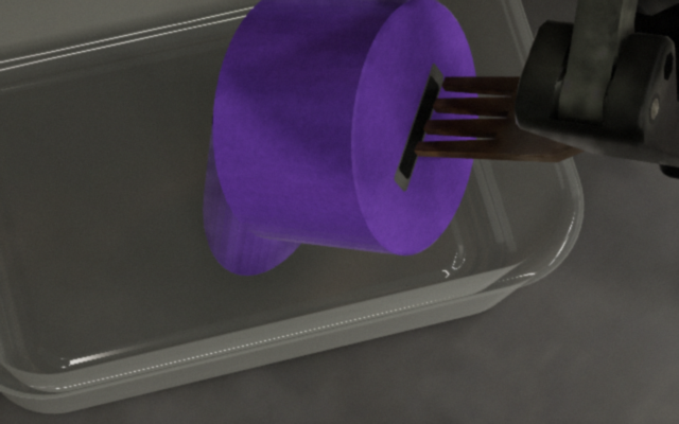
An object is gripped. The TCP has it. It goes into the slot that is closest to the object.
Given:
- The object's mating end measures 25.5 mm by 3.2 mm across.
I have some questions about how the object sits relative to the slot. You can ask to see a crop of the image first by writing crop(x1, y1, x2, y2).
crop(340, 0, 590, 250)
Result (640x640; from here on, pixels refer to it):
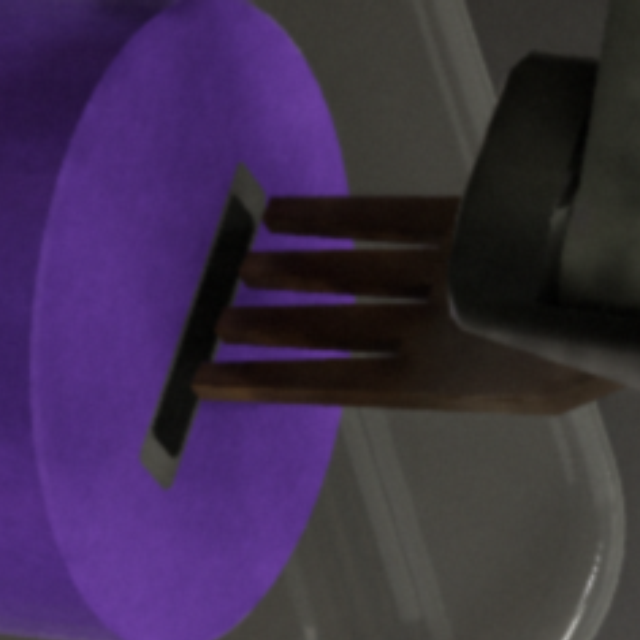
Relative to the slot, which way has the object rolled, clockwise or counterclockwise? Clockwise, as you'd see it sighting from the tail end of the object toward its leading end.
Clockwise
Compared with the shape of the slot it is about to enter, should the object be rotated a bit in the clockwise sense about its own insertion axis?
No
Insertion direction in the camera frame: [-0.85, -0.10, 0.51]
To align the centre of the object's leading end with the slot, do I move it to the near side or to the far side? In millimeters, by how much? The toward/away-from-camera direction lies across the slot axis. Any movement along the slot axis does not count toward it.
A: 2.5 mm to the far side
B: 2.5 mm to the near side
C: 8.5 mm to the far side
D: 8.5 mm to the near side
A
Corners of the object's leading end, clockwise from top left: (269, 194), (281, 212), (198, 402), (185, 384)
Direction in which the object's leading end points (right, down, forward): [-0.81, -0.05, 0.59]
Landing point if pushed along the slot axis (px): (195, 294)
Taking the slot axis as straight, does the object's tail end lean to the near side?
Yes
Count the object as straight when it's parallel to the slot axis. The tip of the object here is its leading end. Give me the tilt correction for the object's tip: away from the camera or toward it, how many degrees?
Toward the camera, 5.4°
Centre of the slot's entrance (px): (204, 326)
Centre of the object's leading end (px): (234, 297)
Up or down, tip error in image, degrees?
Down 2.8°
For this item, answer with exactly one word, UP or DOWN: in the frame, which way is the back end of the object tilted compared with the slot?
UP
